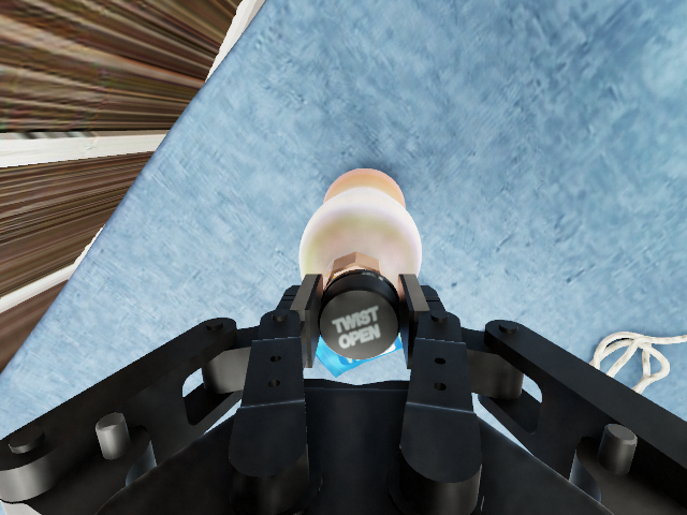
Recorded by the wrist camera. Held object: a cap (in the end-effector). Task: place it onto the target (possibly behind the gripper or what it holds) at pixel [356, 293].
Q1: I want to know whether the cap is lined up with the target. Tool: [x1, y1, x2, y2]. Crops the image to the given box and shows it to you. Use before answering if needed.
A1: [310, 240, 440, 370]
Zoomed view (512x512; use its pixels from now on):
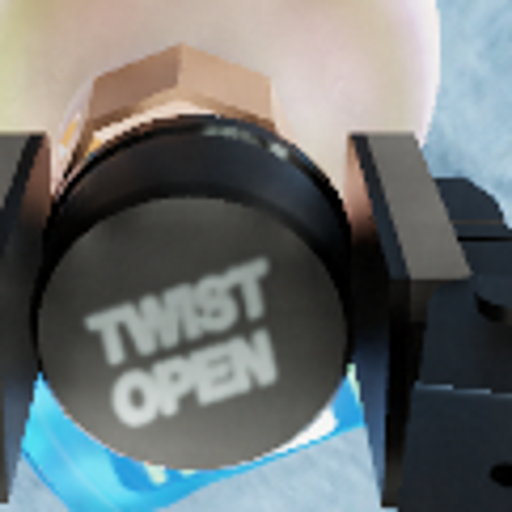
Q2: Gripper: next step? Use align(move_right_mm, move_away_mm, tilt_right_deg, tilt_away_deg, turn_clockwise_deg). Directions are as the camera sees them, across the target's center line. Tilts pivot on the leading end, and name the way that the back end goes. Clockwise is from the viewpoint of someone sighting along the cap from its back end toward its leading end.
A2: align(-2.0, -4.9, 0, 1, 0)
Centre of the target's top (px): (180, 208)
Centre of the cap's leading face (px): (197, 259)
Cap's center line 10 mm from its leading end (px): (196, 304)
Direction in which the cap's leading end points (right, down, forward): [0.06, -0.32, 0.95]
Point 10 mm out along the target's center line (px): (178, 250)
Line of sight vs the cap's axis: 26.2°
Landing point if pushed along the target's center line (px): (198, 250)
